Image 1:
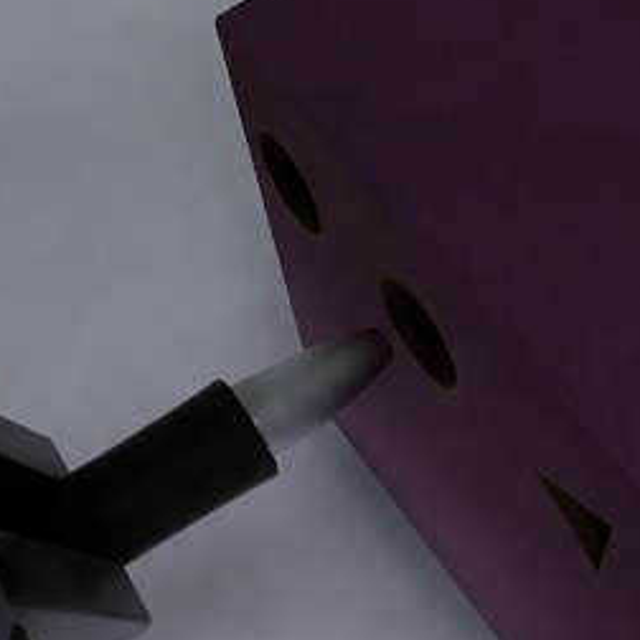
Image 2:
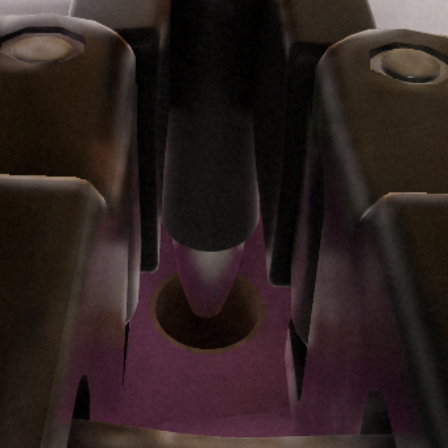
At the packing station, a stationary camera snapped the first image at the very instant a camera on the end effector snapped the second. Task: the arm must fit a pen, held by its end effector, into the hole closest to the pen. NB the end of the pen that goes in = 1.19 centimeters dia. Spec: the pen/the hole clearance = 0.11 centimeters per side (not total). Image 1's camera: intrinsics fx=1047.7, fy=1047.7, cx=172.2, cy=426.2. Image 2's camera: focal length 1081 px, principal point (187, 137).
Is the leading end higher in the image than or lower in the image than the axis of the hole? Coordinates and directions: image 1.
higher

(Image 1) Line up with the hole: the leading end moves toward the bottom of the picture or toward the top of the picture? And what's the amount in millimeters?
down, 1.0 mm

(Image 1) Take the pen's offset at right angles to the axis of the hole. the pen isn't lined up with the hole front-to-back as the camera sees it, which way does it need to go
back, away from the camera

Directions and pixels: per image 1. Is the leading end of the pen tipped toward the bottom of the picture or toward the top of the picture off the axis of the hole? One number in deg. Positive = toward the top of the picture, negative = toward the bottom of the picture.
0

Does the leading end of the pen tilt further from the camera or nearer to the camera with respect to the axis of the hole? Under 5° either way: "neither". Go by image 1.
neither

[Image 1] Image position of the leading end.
(386, 341)

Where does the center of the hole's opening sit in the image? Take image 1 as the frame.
(417, 333)

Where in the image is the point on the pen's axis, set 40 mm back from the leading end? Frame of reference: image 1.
(60, 542)

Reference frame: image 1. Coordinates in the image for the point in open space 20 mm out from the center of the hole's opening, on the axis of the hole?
(261, 430)

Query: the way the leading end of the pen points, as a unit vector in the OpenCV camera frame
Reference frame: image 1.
[0.85, -0.52, 0.04]

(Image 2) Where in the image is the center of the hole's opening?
(207, 307)

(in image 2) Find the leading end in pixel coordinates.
(206, 308)

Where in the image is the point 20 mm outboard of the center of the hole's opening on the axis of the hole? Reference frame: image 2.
(211, 201)

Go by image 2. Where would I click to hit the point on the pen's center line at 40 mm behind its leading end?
(215, 63)

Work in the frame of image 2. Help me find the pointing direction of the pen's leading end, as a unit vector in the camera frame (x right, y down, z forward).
[-0.01, 0.76, 0.65]

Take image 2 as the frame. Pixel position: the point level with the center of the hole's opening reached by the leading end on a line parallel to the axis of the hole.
(205, 329)

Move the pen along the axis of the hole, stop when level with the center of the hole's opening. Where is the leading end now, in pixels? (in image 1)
(420, 320)

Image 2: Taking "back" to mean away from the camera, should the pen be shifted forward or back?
back

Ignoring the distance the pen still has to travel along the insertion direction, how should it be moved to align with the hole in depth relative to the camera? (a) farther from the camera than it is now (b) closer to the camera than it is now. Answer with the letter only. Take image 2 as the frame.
a
